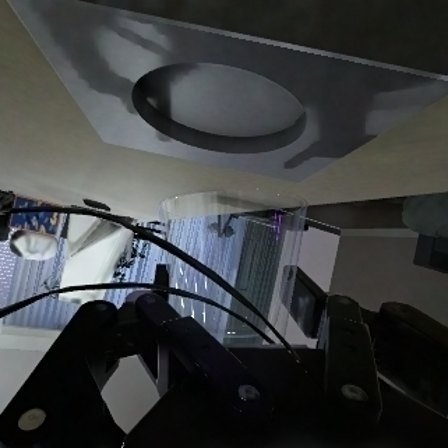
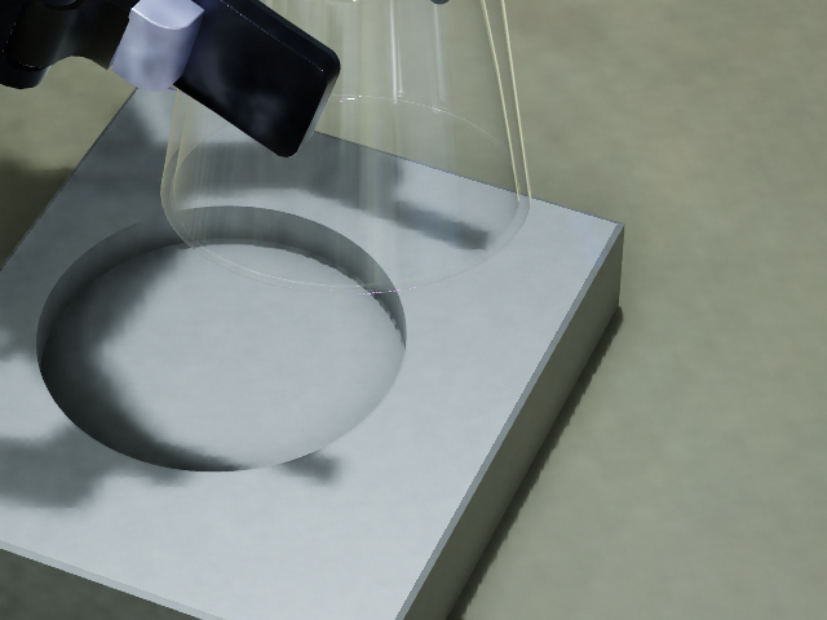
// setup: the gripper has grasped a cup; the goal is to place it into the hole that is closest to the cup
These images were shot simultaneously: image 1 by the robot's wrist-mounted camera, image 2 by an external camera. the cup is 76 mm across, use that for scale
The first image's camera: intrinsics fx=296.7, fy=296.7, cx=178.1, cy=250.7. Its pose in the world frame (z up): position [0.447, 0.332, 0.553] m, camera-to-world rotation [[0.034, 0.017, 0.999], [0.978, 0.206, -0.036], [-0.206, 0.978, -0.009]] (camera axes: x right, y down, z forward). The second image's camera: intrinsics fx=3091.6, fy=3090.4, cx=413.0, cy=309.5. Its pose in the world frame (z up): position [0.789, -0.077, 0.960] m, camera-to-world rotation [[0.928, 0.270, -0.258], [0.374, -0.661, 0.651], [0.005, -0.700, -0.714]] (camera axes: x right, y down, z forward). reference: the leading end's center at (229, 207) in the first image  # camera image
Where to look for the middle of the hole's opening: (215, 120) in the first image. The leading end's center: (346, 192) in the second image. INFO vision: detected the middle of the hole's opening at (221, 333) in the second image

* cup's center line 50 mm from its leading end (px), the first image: (228, 302)
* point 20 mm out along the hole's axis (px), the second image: (218, 266)
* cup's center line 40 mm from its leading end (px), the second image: (348, 21)
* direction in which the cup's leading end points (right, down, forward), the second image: [-0.02, 0.82, 0.57]
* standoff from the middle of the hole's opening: 3.43 cm
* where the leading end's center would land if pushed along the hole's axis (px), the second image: (347, 309)
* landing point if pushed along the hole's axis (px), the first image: (242, 145)
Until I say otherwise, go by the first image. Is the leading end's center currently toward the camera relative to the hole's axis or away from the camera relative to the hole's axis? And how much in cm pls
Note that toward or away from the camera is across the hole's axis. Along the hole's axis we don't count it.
away, 2.28 cm
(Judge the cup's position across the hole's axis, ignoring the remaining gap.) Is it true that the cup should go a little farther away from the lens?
No
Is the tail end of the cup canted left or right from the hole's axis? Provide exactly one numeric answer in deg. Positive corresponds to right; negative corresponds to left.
11
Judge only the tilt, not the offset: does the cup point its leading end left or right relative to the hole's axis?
left
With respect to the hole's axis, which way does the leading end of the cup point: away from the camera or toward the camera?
away
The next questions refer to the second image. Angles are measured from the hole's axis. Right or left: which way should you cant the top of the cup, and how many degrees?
Left, 2 degrees
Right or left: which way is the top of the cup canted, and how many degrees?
Right, 2 degrees
